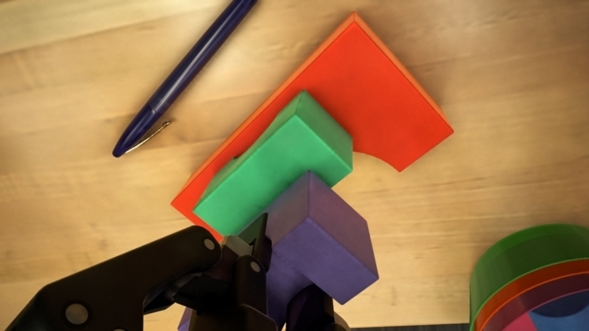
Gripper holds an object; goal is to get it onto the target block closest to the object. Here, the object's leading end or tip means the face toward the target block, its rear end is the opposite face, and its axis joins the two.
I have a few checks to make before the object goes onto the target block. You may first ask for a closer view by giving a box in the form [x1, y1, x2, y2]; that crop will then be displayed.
[150, 11, 470, 331]
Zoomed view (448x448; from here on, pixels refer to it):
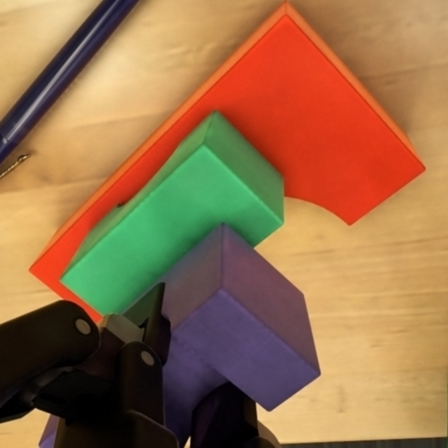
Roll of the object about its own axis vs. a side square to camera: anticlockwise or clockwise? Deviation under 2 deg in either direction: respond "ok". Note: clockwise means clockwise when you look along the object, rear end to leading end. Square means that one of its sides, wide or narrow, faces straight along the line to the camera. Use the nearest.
clockwise
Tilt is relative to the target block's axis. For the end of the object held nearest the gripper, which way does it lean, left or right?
right
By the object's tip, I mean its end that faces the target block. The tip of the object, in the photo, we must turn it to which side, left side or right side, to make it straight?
right
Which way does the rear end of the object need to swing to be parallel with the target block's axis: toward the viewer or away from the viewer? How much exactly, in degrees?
5 deg away
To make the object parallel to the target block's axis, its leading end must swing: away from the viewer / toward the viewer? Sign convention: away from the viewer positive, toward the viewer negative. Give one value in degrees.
-5
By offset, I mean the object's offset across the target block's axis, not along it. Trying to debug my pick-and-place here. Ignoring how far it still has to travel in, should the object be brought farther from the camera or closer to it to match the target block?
Closer
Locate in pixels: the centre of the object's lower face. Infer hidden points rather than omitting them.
[183, 327]
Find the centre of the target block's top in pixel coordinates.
[164, 254]
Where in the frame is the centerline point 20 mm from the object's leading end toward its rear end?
[177, 366]
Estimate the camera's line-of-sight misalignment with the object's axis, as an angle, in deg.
36
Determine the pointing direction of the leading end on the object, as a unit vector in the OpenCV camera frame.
[0.06, -0.41, 0.91]
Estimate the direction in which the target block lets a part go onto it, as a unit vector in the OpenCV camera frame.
[0.12, -0.47, 0.87]
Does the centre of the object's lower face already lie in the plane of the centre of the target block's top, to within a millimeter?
no
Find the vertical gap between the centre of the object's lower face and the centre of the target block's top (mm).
9
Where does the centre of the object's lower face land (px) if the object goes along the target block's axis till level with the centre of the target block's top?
[187, 310]
